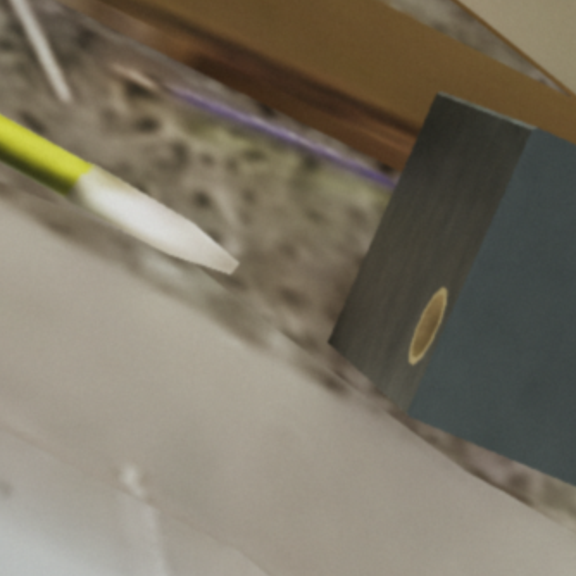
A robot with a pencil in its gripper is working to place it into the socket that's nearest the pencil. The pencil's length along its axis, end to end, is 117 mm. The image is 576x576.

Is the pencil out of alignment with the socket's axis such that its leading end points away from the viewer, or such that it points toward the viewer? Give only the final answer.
toward
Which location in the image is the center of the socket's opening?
(427, 325)
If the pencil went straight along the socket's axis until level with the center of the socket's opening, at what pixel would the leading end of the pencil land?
(413, 344)
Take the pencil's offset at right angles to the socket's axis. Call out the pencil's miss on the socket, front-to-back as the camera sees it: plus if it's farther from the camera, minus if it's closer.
+4 mm
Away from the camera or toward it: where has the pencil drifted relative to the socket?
Away from it
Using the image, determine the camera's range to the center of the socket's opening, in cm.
45.2 cm
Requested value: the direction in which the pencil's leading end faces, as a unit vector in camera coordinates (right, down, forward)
[0.87, 0.47, 0.17]
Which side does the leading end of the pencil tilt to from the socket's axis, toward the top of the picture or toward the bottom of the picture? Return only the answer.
down
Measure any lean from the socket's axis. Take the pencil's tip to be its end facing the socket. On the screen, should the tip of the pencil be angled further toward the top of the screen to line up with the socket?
Yes
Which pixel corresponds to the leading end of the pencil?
(235, 268)
